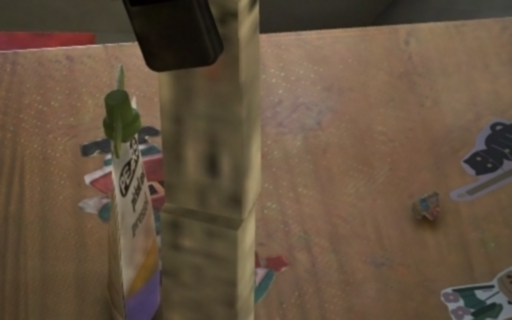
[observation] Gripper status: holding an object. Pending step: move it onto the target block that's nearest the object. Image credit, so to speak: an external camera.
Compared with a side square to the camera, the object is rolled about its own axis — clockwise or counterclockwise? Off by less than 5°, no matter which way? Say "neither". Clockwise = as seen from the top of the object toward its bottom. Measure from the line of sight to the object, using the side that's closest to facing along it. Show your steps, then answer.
Across its bottom, its midline runs from (173, 188) to (253, 205)
Square to the camera, that would run from (170, 199) to (256, 194)
So it's rolled about 22° clockwise
=> Clockwise
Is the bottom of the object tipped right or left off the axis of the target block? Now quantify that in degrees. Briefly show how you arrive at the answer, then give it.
Bottom at (213, 197)
30 mm back along its center line: (209, 114)
If it were straight, that would be at (212, 115)
The difference has a component of 2.6 px left
At about 3.53 px/mm, that's 2.6 / 3.53 = 0.7 mm
Its top leans asin(0.7 / 30) = 1° that way, so its bottom points right
=> Right, 1°
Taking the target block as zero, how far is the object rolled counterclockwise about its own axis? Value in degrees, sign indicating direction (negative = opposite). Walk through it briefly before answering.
Across its bottom, its midline runs from (173, 188) to (253, 205)
Matched to the target block, that would run from (174, 188) to (253, 205)
So it's rolled about 1° counterclockwise
=> 1
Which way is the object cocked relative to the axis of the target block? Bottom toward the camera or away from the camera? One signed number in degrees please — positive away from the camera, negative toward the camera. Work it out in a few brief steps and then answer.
If it were straight, the object would be seen about 51° from end-on
It's seen about 51° from end-on
Its top leans 51 - 51 = 0°
=> 0
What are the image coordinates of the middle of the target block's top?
(207, 205)
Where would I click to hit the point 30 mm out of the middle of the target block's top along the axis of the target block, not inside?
(206, 124)
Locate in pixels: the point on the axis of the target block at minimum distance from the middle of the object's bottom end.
(207, 197)
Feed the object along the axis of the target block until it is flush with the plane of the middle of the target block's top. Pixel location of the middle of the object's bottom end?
(213, 205)
